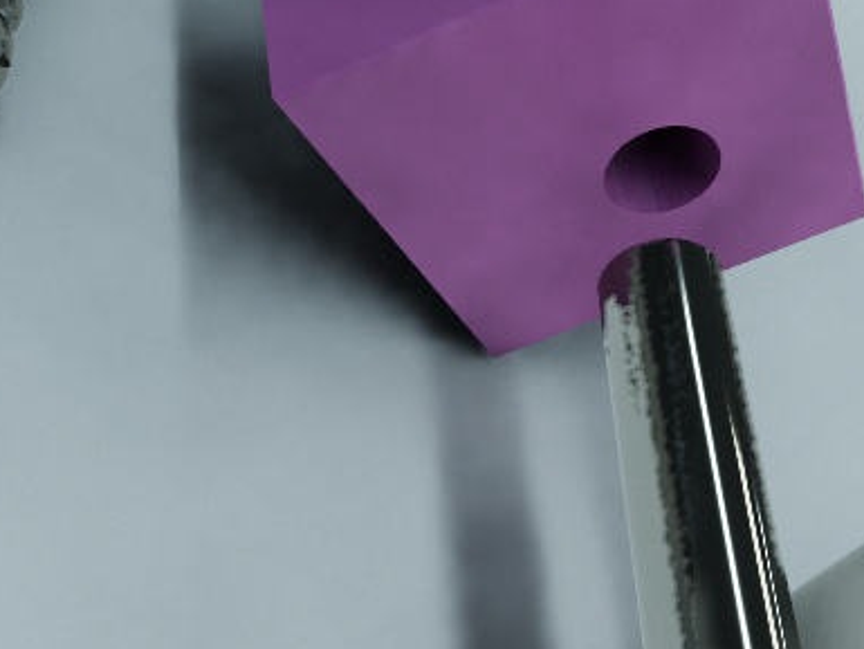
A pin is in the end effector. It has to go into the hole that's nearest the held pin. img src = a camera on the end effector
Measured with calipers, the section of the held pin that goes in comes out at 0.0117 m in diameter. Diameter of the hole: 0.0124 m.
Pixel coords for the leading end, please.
(659, 274)

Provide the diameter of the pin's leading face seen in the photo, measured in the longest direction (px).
127 px

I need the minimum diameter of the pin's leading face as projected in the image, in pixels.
80 px

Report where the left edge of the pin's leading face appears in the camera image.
(598, 288)

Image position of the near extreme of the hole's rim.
(650, 130)

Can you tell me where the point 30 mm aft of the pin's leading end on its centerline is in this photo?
(709, 571)

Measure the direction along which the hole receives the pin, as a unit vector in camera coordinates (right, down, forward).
[-0.24, -0.85, 0.47]

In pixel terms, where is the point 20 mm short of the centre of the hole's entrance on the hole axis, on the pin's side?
(714, 327)

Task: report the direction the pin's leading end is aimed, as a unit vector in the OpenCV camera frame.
[-0.13, -0.85, 0.51]

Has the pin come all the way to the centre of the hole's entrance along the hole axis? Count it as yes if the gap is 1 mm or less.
no

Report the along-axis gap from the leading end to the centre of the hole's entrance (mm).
15.6 mm

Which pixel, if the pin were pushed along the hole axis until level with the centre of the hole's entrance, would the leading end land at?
(621, 152)

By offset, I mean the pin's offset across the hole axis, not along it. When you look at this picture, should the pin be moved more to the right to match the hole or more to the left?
right

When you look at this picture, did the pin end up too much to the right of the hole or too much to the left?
left

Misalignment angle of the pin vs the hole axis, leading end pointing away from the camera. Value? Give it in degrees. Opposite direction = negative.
2.6

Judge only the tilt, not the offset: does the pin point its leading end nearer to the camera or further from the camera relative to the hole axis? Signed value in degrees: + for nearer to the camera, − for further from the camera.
-2.6

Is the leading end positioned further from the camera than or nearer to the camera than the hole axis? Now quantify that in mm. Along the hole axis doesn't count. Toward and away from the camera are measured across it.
nearer, 4.6 mm

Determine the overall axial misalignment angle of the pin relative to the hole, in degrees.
6.5°
